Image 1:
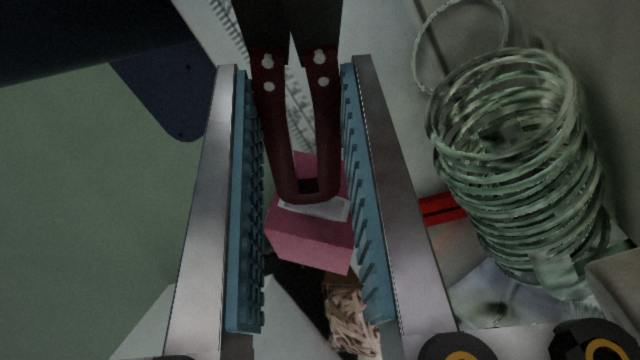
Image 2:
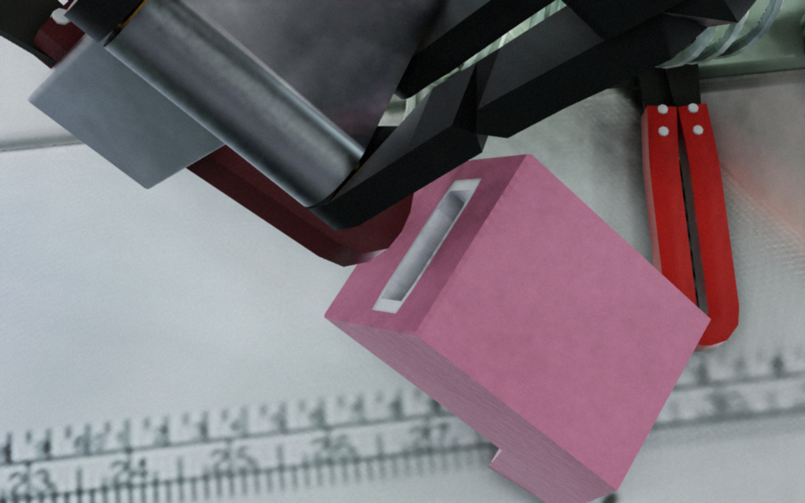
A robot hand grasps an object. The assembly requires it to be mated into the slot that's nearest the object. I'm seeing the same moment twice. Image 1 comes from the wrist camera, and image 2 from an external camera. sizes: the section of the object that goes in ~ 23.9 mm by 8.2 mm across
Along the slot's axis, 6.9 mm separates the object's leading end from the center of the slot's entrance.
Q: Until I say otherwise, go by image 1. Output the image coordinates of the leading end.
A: (309, 196)

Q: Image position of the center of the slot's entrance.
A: (314, 203)

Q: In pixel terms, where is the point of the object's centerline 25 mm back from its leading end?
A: (305, 158)

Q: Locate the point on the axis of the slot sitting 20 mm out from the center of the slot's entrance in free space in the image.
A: (312, 182)

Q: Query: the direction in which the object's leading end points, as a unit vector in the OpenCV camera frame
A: [0.03, 0.57, 0.82]

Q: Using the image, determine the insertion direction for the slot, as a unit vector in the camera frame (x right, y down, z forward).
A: [0.02, 0.45, 0.89]

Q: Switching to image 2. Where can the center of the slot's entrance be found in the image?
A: (426, 244)

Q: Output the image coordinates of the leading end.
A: (396, 228)

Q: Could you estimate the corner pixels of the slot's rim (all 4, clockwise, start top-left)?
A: (448, 191), (473, 189), (402, 301), (379, 298)

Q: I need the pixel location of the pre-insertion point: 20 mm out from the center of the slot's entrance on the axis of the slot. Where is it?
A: (346, 178)

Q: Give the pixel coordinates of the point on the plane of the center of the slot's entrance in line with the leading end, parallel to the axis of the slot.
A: (423, 250)

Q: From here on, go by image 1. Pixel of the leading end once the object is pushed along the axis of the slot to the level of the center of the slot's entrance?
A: (310, 203)

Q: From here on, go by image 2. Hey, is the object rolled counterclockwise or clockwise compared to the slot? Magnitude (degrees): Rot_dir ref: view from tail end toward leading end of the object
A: 20° counterclockwise

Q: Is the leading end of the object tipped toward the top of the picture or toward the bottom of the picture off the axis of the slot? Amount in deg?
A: 4° up

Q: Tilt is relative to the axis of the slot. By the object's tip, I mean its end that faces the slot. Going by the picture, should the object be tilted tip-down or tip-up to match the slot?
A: tip-down

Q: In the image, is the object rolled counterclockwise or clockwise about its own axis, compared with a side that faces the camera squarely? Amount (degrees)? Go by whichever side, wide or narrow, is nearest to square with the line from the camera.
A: 35° counterclockwise

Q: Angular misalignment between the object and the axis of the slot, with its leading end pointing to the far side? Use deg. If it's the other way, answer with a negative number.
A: -6

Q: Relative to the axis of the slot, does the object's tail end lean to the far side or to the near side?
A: far side
